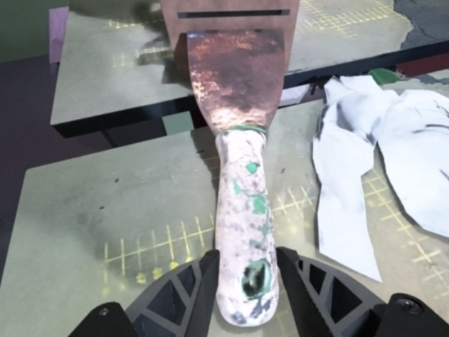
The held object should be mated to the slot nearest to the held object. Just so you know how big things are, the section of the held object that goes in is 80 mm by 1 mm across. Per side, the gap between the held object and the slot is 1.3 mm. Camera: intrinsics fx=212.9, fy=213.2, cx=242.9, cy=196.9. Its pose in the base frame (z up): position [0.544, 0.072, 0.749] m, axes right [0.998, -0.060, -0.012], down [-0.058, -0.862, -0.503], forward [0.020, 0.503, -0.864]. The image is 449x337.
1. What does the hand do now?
Tilt the held object's rear end 11° towards the camera, pivoting on its leading end. Shift the held object 3.3 mm towards the camera. Then slide it straight in.
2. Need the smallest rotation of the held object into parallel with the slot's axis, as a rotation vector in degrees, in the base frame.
[-11, 0, 1]
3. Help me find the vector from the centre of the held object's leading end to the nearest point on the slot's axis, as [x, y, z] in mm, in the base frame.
[-0.2, 0.0, 3.2]
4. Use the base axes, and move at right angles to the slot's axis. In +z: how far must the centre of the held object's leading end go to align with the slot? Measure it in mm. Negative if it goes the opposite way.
3.2
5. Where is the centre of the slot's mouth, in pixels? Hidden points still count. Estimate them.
x=234, y=13
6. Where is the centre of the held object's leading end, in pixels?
x=235, y=29
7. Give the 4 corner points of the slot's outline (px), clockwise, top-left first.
x=185, y=12, x=281, y=9, x=281, y=15, x=186, y=17
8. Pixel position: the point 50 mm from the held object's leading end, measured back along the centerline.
x=237, y=74
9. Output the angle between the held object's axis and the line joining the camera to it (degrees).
32°
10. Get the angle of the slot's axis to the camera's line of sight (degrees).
19°
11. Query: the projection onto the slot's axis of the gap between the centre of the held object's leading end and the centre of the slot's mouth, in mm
20.9 mm
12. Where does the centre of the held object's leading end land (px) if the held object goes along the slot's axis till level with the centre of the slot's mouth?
x=234, y=18
